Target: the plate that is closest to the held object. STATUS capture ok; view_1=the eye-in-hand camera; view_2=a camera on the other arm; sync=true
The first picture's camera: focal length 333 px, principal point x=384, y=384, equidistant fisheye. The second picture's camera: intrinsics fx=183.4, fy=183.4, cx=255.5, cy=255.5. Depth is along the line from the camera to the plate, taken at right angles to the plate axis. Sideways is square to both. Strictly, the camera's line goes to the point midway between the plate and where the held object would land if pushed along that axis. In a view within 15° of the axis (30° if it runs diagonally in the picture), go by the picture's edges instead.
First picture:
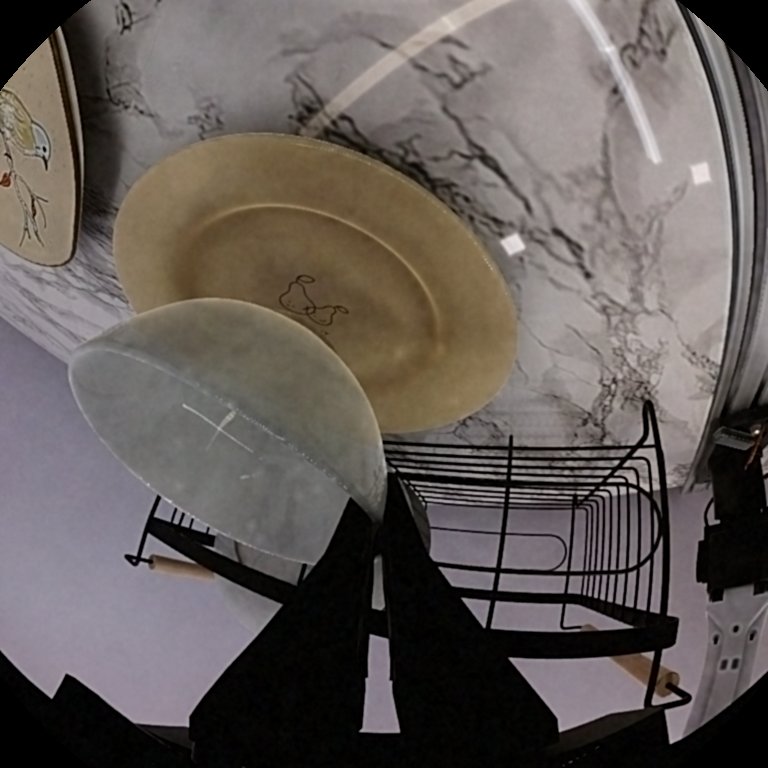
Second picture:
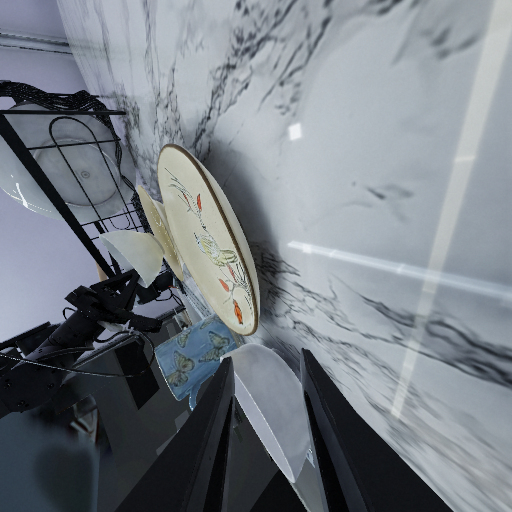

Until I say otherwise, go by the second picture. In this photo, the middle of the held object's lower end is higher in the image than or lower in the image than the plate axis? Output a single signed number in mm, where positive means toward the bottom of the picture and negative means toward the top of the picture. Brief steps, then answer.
Leading end at x=156, y=243, plate at x=160, y=237
Gap along the axis ≈ 12.5 mm
Pushed straight in, it lands at x=162, y=241
Its miss has a component of 5.1 px toward the bottom of the picture
Scale that way ≈ 0.51 px/mm
Offset = 5.1 / 0.51 = 10.0 mm
Final answer: 10.0

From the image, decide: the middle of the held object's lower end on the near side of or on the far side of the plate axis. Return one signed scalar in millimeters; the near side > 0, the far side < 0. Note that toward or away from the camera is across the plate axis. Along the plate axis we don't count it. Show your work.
The second picture: leading end at x=156, y=243, plate at x=160, y=237
The first picture: leading end at x=285, y=360, plate at x=290, y=347
Let g be the gap along the axis, d the offset away from the second picture's camera, and s the offset downward in the second picture
s ≈ 10.0 mm
In the second picture it looks 12.2 mm out along the axis: 0.99 g + 0.11 d = 12.2
In the first picture it looks 0.2 mm across the axis (right is positive): 0.99 d + 0.16 s = 0.2
Solving: g = 12.5 mm, d = -1.4 mm
Final answer: 1.4

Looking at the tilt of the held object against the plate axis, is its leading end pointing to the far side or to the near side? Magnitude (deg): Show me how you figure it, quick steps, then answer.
If it were straight, the held object would be seen about 85° from end-on
It's seen about 74° from end-on
Its back end leans 85 - 74 = 11° to the near side, so its leading end points to the far side
Final answer: Far side, 11 degrees

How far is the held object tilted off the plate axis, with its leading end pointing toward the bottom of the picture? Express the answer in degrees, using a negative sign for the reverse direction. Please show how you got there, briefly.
Leading end at x=156, y=243
50 mm back along its center line: x=131, y=258
If it were straight, that would be at x=127, y=253
The difference has a component of 5.9 px toward the bottom of the picture
At about 0.56 px/mm, that's 5.9 / 0.56 = 10.5 mm
Its back end leans asin(10.5 / 50) = 12° that way, so its leading end points toward the top of the picture
Final answer: -12

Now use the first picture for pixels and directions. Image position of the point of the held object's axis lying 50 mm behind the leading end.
x=227, y=456

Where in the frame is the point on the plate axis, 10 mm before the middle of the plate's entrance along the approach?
x=283, y=365

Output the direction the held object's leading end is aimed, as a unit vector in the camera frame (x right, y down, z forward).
[0.22, -0.68, 0.70]

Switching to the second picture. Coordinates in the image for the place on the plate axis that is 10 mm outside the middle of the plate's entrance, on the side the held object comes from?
x=155, y=238

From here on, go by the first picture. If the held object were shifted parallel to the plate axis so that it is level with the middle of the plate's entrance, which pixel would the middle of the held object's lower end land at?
x=295, y=337

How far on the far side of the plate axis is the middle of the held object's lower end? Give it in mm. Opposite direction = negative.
-10.1

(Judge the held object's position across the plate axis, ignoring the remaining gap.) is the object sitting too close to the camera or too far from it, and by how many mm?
too close to the camera, 10.1 mm
